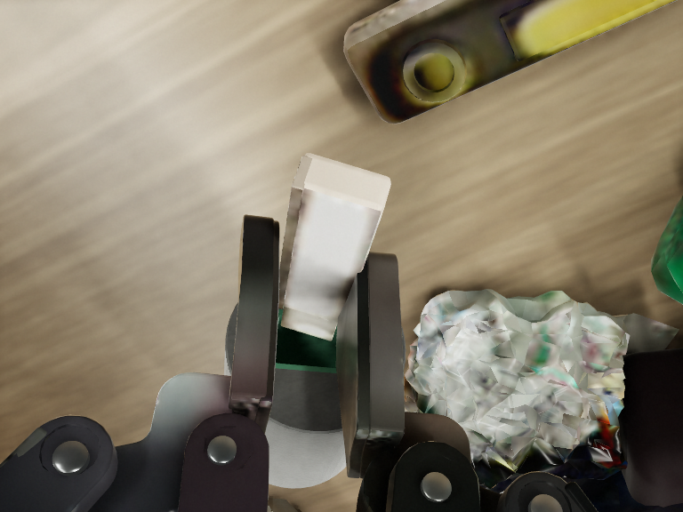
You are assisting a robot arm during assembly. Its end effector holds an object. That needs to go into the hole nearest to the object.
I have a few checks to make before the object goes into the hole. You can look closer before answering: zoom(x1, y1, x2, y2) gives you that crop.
zoom(190, 210, 380, 400)
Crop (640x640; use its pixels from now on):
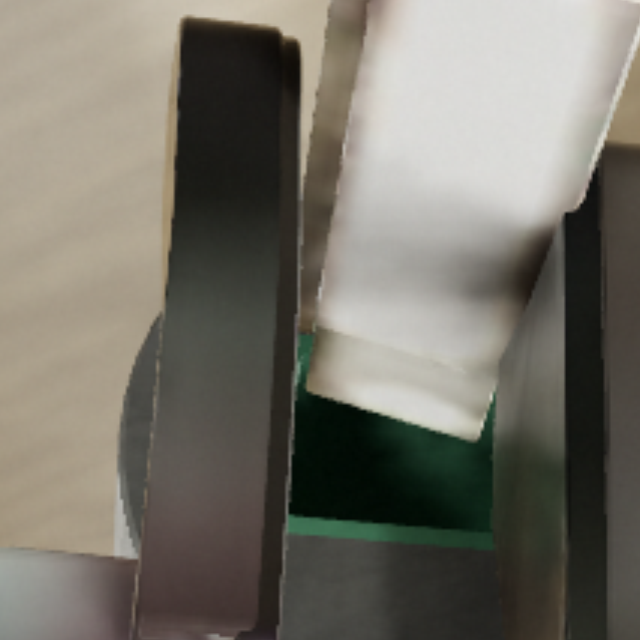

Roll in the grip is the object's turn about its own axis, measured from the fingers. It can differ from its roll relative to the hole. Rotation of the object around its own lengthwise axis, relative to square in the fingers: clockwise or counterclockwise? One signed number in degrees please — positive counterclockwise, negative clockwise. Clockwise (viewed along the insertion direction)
-13

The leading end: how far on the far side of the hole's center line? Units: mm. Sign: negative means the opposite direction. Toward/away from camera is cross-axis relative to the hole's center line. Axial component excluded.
0

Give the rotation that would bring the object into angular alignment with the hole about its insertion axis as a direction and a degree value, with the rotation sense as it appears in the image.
anticlockwise 11 deg
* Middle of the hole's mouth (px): (428, 448)
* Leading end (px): (399, 387)
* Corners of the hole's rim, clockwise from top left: (296, 351), (575, 386), (563, 548), (276, 513)
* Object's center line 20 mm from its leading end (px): (433, 256)
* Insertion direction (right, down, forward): [-0.14, 0.46, 0.88]

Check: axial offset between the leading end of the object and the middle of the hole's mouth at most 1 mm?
No
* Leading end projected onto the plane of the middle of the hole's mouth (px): (388, 430)
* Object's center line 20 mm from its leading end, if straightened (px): (436, 254)
